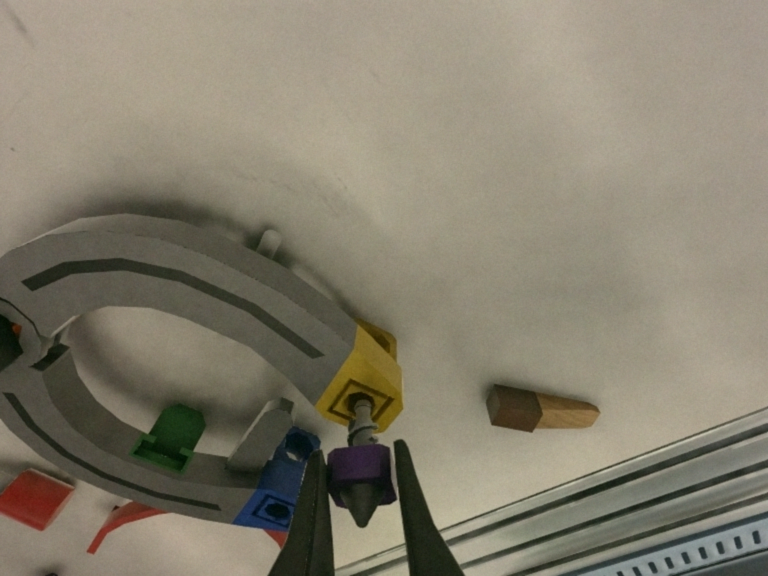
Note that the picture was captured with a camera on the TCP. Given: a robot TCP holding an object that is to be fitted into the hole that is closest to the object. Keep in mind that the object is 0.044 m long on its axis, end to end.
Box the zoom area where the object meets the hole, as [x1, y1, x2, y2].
[290, 360, 440, 510]
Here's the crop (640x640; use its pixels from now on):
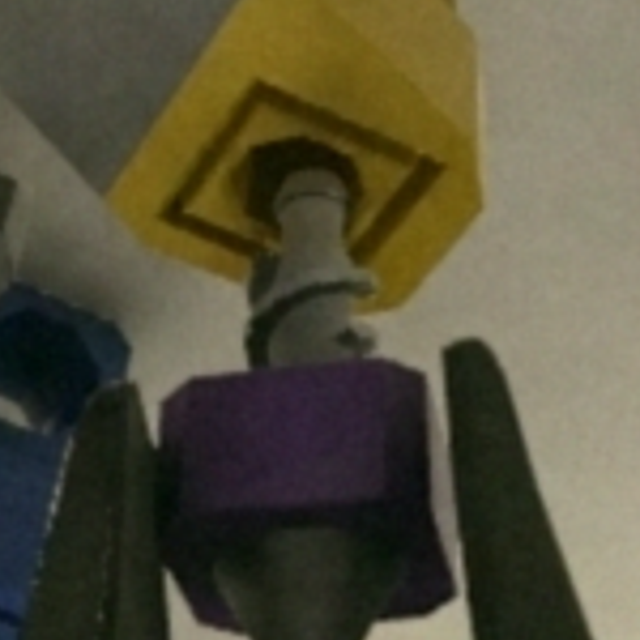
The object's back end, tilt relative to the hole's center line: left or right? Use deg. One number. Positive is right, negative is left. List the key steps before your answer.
Leading end at (312,183)
30 mm back along its center line: (309,515)
If it were straight, that would be at (283,474)
The difference has a component of 30.2 px right
At about 13.11 px/mm, that's 30.2 / 13.11 = 2.3 mm
Its back end leans asin(2.3 / 30) = 4° that way, so its leading end points left
So: +4
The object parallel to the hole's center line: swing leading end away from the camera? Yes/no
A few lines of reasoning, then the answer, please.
Leading end at (312,183)
30 mm back along its center line: (309,515)
If it were straight, that would be at (283,474)
The difference has a component of 45.1 px away from the camera
At about 8.49 px/mm, that's 45.1 / 8.49 = 5.3 mm
Its back end leans asin(5.3 / 30) = 10° that way, so its leading end points toward the camera
So: yes
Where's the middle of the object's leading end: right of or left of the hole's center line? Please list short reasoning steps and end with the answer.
Leading end at (312,183), hole at (296,192)
Gap along the axis ≈ 2.3 mm
Pushed straight in, it lands at (314,164)
Its miss has a component of 15.1 px right
Scale that way ≈ 10.87 px/mm
Offset = 15.1 / 10.87 = 1.4 mm
So: right
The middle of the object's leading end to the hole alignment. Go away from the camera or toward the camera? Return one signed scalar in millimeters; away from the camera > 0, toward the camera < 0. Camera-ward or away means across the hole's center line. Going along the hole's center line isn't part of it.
+3.7
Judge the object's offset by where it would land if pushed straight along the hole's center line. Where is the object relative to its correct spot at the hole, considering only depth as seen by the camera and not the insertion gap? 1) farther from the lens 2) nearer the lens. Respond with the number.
2
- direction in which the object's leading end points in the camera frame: [-0.03, -0.64, 0.77]
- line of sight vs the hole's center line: 45°
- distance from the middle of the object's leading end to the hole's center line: 3.9 mm
